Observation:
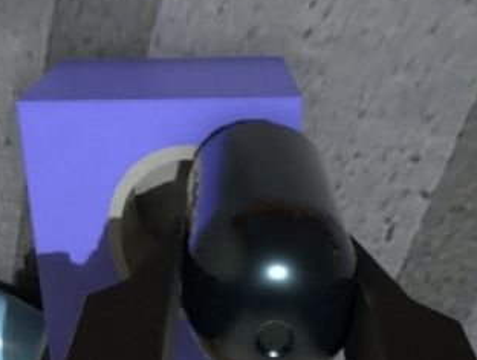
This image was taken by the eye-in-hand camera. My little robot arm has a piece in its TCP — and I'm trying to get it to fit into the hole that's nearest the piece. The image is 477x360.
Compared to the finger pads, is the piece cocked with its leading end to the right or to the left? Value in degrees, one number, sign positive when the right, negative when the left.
-2

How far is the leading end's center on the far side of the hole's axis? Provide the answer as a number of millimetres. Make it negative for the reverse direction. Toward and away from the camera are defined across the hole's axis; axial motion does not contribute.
-13.3

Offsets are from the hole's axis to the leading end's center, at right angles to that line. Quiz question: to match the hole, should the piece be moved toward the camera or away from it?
Away from it

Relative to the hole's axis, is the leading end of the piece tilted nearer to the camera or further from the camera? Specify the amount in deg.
5° nearer

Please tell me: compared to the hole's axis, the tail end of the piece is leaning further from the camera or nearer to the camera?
Further

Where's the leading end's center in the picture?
(257, 198)

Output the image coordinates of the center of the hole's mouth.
(192, 237)

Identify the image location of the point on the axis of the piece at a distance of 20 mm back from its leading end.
(264, 254)

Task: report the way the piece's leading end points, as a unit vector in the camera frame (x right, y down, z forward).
[0.05, -0.41, 0.91]

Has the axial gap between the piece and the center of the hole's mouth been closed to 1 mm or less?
No

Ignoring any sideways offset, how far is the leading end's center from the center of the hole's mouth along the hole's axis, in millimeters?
6.1 mm

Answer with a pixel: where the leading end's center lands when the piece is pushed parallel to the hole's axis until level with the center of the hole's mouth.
(256, 186)

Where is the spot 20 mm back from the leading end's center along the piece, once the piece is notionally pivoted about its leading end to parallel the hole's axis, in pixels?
(265, 246)
